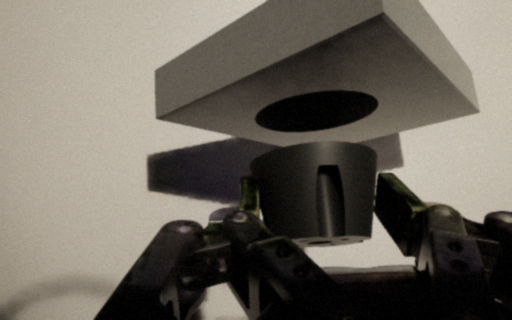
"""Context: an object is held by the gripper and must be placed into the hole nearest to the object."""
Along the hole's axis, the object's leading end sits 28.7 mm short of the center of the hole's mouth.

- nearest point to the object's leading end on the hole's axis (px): [321, 167]
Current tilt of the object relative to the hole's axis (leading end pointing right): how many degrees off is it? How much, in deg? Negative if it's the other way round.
0.4
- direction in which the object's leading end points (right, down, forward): [-0.05, -0.94, 0.33]
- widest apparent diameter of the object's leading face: 129 px
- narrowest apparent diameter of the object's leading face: 39 px
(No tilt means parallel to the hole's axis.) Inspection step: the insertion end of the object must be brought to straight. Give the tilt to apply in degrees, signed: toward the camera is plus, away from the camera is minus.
7.6°
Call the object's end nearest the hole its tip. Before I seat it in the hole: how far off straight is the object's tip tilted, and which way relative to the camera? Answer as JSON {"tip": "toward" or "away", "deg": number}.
{"tip": "away", "deg": 7.6}
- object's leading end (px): [311, 165]
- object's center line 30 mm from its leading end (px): [318, 225]
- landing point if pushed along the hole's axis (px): [305, 110]
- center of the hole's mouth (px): [315, 114]
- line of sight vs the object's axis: 72.3°
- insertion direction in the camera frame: [-0.08, -0.98, 0.21]
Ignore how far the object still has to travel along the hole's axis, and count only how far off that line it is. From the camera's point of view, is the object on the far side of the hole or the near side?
The near side
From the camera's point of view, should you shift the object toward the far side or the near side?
The far side
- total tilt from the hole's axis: 7.6°
